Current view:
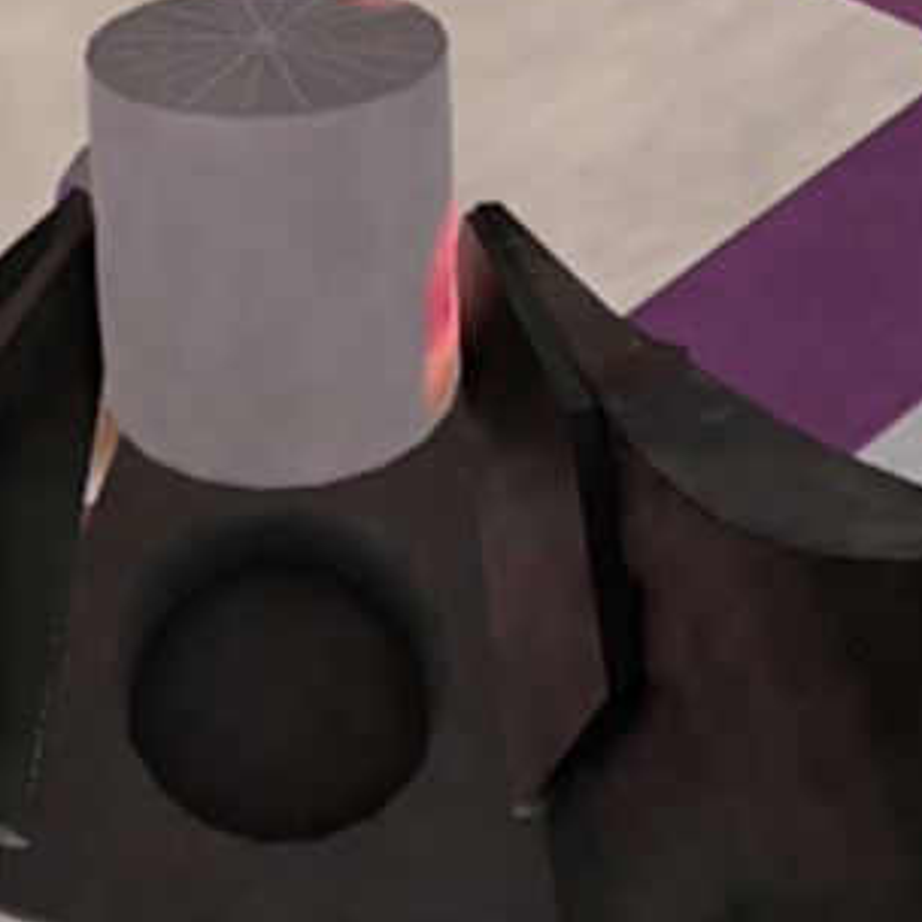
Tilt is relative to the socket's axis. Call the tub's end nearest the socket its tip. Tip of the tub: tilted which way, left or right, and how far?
5° to the right
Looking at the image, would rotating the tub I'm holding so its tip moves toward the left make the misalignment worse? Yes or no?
No
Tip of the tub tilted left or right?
Right
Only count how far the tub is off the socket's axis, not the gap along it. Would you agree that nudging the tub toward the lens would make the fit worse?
No
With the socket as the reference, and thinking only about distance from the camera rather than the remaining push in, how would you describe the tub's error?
Further from the camera than the target
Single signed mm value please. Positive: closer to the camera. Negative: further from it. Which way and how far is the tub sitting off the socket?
-15.9
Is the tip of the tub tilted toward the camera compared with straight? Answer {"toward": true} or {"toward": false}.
{"toward": true}
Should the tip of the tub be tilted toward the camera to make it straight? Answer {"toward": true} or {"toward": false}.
{"toward": false}
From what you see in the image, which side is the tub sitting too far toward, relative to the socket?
The left
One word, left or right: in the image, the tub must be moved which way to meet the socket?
right
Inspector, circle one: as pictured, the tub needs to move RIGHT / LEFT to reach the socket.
Right
